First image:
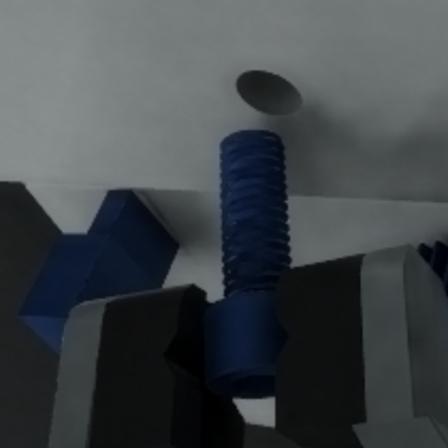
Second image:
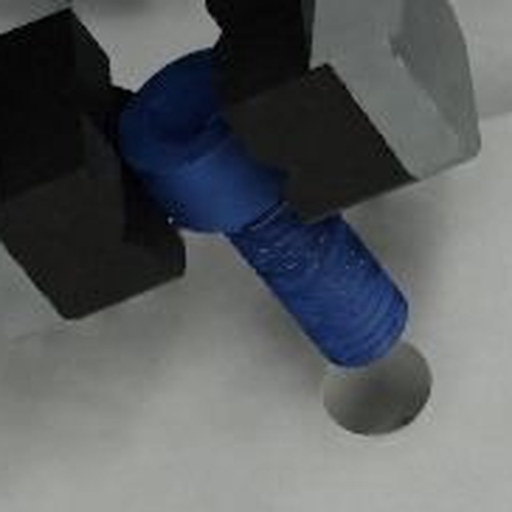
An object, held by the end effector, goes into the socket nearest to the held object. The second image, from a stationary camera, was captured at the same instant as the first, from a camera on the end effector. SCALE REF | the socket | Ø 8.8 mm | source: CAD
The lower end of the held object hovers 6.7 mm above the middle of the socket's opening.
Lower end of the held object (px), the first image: x=252, y=143
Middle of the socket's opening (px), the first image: x=268, y=94
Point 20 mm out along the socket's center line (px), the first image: x=213, y=227
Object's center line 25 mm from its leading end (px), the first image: x=263, y=348
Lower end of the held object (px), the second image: x=365, y=328
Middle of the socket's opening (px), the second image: x=376, y=385
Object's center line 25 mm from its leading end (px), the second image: x=209, y=137
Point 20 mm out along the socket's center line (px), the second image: x=332, y=266
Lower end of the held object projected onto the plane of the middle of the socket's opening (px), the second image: x=380, y=367
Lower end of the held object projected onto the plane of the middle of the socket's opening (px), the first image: x=269, y=102
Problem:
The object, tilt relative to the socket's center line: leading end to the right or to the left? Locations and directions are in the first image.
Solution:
Left
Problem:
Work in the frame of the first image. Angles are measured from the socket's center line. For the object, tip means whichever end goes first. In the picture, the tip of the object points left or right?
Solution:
left
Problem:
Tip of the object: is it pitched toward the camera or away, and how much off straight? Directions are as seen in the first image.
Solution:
Toward, 3°
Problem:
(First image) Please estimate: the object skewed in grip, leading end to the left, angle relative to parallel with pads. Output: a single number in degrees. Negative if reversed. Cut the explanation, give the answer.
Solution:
3
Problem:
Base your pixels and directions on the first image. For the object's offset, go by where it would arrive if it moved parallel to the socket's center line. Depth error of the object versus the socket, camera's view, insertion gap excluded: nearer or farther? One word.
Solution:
farther
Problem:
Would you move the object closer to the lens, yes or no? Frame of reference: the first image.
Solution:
Yes
